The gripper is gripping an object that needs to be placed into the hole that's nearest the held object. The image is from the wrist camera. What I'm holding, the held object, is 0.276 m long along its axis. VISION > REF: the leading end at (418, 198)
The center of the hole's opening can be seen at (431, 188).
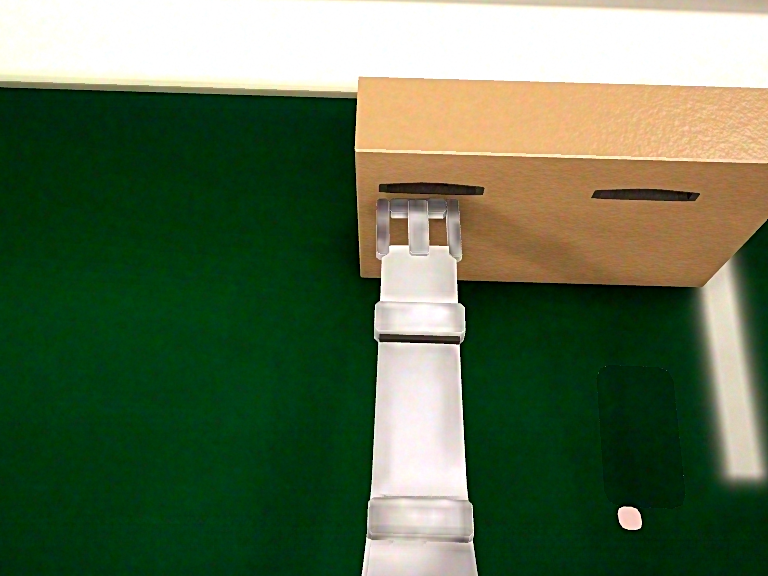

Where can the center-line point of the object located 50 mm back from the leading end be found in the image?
(414, 377)
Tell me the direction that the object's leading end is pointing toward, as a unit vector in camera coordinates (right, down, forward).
[0.04, -0.84, 0.55]
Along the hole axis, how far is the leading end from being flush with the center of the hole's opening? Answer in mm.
1.8 mm
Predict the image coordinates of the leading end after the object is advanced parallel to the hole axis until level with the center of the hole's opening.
(418, 192)
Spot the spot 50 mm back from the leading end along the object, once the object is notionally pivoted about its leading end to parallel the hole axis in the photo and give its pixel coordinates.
(415, 392)
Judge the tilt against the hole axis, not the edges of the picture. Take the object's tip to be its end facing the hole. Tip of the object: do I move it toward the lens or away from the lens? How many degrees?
Toward the lens, 10.4°
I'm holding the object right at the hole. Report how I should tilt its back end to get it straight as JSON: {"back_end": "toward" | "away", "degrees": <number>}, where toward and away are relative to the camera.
{"back_end": "away", "degrees": 10.4}
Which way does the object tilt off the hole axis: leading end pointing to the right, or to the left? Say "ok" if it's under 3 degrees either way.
ok
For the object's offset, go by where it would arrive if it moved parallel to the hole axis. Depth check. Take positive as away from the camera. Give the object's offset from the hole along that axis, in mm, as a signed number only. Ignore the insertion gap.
+2.0
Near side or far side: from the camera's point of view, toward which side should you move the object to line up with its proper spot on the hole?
Near side
